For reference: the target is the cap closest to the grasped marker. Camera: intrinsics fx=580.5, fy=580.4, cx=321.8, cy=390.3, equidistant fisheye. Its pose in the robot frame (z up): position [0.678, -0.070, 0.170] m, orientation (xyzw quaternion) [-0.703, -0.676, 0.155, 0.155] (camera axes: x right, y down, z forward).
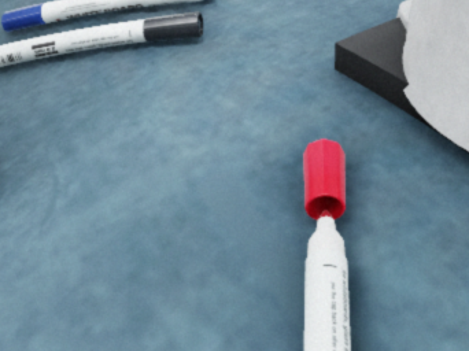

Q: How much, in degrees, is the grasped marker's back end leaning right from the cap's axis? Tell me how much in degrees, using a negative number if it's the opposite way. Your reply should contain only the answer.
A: -1
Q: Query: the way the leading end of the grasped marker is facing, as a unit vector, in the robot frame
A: [-1.00, 0.03, -0.07]
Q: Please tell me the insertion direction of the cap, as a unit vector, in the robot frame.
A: [-1.00, 0.02, 0.00]
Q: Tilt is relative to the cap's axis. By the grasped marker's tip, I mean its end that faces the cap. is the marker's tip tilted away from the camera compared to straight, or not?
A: yes
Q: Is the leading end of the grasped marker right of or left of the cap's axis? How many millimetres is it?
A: 0.1 mm right
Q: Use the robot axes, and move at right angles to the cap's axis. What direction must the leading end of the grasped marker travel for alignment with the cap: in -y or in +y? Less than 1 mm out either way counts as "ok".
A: ok
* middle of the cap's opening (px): [325, 208]
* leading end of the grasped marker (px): [325, 211]
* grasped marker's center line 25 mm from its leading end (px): [326, 260]
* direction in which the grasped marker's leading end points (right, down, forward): [0.00, -0.87, 0.49]
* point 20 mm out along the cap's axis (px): [326, 248]
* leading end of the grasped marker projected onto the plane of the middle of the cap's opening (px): [325, 208]
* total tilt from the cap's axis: 4°
